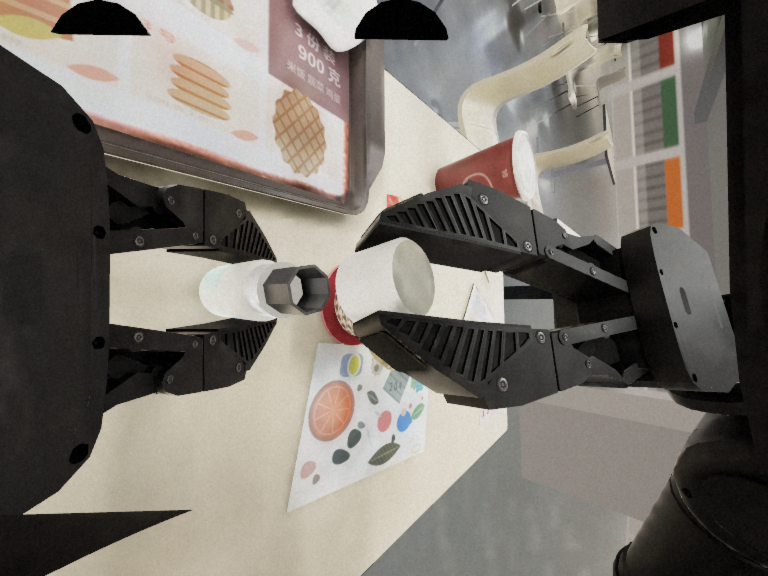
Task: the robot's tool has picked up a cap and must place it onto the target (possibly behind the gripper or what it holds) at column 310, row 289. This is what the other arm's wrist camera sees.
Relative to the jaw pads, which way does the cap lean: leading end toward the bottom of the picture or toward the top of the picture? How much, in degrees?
0°

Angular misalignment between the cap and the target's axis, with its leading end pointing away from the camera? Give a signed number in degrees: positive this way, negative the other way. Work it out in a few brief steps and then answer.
If it were straight, the cap would be seen about 44° from end-on
It's seen about 48° from end-on
Its back end leans 48 - 44 = 4° further from the camera, so its leading end points nearer to the camera
=> -4

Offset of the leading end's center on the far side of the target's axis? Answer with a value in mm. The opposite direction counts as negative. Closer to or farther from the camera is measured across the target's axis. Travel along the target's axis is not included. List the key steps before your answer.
Leading end at (363, 289), target at (310, 289)
Gap along the axis ≈ 33.7 mm
Pushed straight on, it lands at (314, 290)
Its miss has a component of 4.3 px further from the camera
Scale that way ≈ 1.74 px/mm
Offset = 4.3 / 1.74 = 2.5 mm
=> 2.5

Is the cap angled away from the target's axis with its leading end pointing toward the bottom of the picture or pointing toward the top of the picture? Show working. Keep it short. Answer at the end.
Leading end at (363, 289)
20 mm back along its center line: (402, 280)
If it were straight, that would be at (401, 288)
The difference has a component of 8.5 px toward the top of the picture
At about 2.71 px/mm, that's 8.5 / 2.71 = 3.1 mm
Its back end leans asin(3.1 / 20) = 9° that way, so its leading end points toward the bottom of the picture
=> down
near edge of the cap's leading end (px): (335, 289)
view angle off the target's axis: 34°
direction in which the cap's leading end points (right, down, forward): [-0.77, 0.17, 0.61]
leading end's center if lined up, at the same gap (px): (358, 288)
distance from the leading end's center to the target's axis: 2.5 mm
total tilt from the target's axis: 10°
